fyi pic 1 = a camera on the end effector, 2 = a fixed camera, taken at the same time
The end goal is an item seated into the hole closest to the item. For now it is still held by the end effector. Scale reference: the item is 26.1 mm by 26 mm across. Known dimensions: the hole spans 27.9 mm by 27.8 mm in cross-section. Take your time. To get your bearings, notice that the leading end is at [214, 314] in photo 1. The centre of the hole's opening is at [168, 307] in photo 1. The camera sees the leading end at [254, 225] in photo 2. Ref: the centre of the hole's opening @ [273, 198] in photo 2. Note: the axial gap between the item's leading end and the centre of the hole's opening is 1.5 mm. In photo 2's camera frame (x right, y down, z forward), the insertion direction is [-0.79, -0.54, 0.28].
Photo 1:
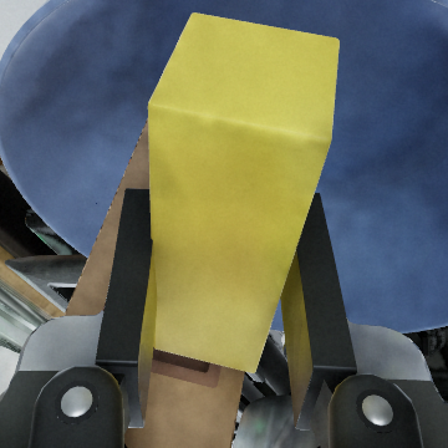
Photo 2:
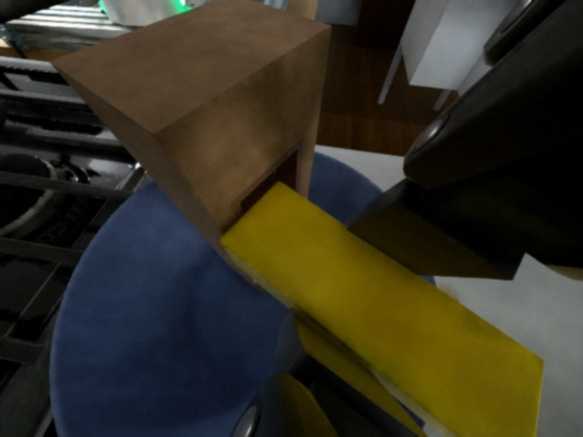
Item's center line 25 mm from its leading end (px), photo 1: [222, 262]
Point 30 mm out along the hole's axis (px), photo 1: [168, 253]
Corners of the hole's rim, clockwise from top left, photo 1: [135, 251], [229, 273], [207, 373], [100, 346]
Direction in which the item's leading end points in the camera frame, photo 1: [-0.07, 0.70, 0.71]
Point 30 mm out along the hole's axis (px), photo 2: [344, 245]
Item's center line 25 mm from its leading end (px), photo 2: [313, 269]
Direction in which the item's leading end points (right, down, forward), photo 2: [-0.80, -0.57, 0.21]
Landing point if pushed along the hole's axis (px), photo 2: [251, 223]
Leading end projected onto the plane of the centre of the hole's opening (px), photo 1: [214, 316]
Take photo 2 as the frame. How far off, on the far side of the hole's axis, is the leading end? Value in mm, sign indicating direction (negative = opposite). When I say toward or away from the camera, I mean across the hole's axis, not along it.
-3.9
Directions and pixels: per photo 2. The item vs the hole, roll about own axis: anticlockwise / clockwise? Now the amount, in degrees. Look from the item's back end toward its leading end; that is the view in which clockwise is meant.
0 degrees
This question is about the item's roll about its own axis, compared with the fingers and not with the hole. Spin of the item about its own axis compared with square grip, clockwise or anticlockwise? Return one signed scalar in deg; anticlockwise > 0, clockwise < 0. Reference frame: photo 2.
-12
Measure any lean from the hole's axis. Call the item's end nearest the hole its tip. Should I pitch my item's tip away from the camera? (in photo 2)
Yes.
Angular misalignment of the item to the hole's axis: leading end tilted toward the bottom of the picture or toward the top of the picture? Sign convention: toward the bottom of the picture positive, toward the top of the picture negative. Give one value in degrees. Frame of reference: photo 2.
-1
